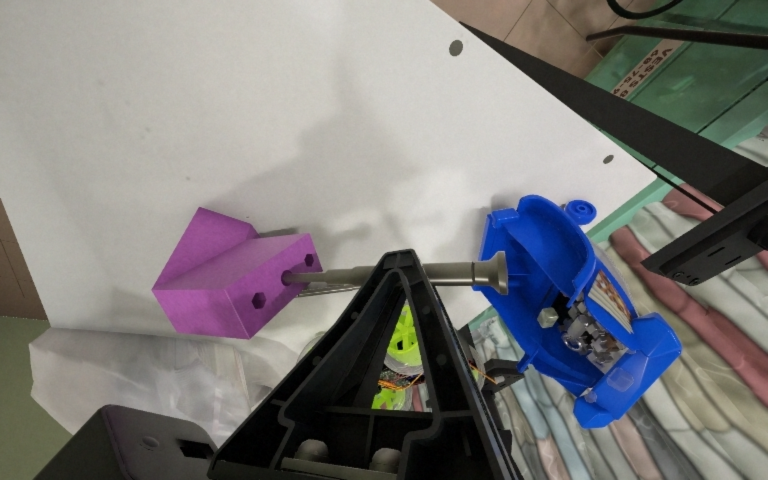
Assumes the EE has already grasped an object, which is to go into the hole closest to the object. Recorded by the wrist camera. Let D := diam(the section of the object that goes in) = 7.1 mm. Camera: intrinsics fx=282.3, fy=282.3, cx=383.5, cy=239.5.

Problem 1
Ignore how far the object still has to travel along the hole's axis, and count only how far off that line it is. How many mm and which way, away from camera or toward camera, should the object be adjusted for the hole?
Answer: 5 mm away from the camera.
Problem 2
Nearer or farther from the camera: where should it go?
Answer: farther
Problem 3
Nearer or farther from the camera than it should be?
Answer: nearer
